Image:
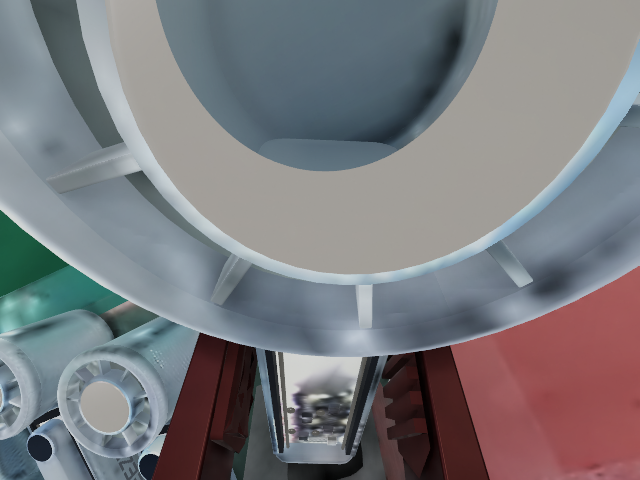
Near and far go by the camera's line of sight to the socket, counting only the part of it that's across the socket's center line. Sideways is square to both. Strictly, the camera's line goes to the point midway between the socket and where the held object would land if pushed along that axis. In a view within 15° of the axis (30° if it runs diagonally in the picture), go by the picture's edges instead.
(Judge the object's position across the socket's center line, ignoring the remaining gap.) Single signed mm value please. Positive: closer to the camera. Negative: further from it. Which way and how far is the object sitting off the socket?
-2.1
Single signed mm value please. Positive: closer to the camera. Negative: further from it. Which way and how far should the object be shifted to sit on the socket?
2.1
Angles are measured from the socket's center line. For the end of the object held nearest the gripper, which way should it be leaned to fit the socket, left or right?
left
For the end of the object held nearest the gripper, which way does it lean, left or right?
right
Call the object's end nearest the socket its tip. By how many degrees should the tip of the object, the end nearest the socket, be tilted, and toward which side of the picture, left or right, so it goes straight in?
16° to the right
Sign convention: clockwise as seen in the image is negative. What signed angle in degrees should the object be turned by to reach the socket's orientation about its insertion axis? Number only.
5
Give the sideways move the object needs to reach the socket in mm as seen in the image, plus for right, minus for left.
-2.4 mm
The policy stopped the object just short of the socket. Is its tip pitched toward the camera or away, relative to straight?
Its tip is pitched away from the camera.
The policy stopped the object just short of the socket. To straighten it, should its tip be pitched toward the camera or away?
Its tip should be pitched toward the camera.
